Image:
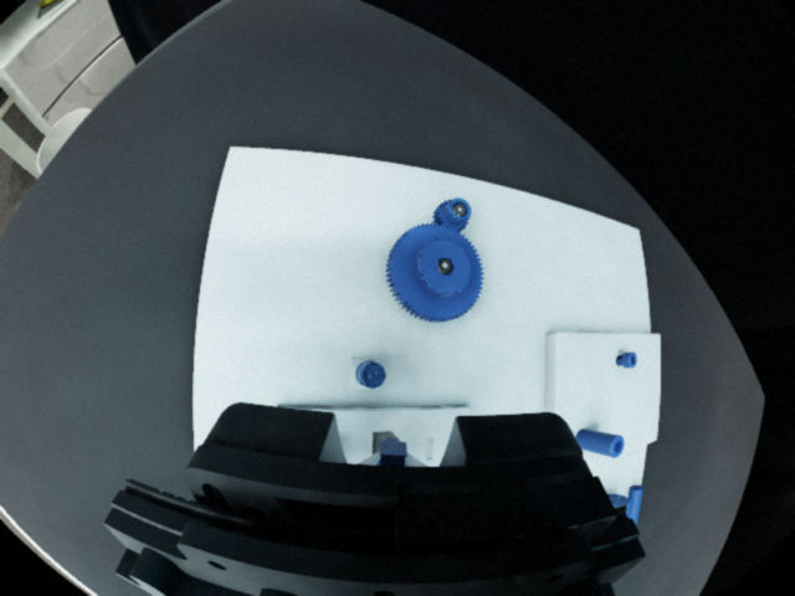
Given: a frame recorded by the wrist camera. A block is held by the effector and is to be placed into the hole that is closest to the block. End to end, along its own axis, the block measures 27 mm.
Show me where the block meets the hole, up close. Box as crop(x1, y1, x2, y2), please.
crop(330, 380, 460, 510)
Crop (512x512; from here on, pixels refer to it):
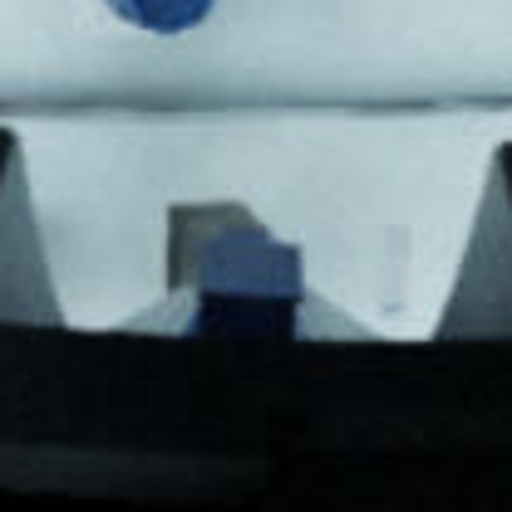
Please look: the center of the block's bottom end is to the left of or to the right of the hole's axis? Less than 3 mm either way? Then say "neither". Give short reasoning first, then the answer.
Leading end at (249, 283), hole at (218, 279)
Gap along the axis ≈ 14.6 mm
Pushed straight in, it lands at (223, 256)
Its miss has a component of 5.1 px right
Scale that way ≈ 6.79 px/mm
Offset = 5.1 / 6.79 = 0.8 mm
Answer: neither
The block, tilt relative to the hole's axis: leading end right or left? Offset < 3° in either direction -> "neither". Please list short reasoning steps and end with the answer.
Leading end at (249, 283)
10 mm back along its center line: (248, 314)
If it were straight, that would be at (269, 305)
The difference has a component of 20.2 px left
At about 7.69 px/mm, that's 20.2 / 7.69 = 2.6 mm
Its rear end leans asin(2.6 / 10) = 15° that way, so its leading end points right
Answer: right
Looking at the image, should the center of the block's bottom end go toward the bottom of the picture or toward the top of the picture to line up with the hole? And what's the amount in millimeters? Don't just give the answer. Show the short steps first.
Leading end at (249, 283), hole at (218, 279)
Gap along the axis ≈ 14.6 mm
Pushed straight in, it lands at (223, 256)
Its miss has a component of 22.7 px toward the top of the picture
Scale that way ≈ 6.4 px/mm
Offset = 22.7 / 6.4 = 3.5 mm
Answer: 3.5 mm down
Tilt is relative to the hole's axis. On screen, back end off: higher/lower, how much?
Lower, 7°
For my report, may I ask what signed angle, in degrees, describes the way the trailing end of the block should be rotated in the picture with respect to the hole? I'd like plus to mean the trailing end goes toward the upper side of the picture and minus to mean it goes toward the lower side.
+7°
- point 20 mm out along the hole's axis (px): (254, 320)
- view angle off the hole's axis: 21°
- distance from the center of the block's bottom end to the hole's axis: 3.6 mm
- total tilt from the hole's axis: 17°
